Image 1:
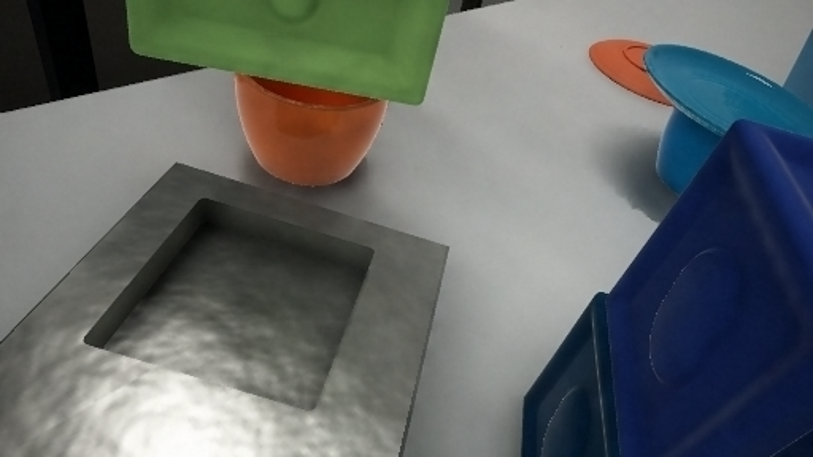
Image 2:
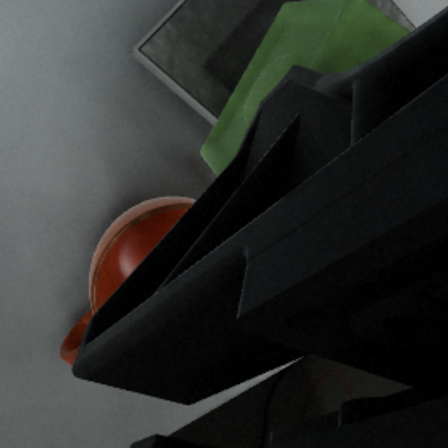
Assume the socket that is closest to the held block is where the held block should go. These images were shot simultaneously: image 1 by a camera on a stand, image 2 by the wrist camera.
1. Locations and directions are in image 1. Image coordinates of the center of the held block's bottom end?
(299, 39)

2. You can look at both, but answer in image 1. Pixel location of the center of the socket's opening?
(249, 289)

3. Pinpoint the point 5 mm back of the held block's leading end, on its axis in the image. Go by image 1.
(301, 17)

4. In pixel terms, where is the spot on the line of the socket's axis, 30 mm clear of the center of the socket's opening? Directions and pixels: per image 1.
(250, 205)

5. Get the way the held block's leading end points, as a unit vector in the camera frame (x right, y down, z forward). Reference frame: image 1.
[-0.21, 0.79, 0.57]

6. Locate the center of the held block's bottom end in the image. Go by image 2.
(311, 114)

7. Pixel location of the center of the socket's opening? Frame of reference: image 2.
(290, 61)

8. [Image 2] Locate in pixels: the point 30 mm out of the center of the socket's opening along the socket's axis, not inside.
(320, 59)

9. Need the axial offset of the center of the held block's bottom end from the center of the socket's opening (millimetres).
59

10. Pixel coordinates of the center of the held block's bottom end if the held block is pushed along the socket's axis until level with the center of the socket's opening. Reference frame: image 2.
(253, 107)

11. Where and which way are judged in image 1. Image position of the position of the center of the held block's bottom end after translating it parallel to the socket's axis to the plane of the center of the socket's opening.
(284, 226)

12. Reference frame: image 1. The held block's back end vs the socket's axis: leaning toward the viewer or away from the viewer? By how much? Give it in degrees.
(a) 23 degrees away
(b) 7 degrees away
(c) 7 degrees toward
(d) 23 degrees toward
b

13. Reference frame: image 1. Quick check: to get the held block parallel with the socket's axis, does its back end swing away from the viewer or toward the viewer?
Toward

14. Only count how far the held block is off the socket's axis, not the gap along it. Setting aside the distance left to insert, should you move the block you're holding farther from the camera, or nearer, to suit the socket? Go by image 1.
Nearer

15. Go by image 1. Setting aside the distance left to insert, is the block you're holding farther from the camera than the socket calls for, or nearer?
Farther

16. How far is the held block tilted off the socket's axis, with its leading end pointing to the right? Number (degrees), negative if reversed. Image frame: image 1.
-1

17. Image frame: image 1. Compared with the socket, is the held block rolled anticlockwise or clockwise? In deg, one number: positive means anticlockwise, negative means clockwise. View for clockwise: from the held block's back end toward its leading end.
13

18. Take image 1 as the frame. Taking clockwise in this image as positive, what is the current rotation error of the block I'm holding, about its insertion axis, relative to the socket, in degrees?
-13°

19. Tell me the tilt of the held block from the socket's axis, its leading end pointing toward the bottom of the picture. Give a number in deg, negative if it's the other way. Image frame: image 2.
-6
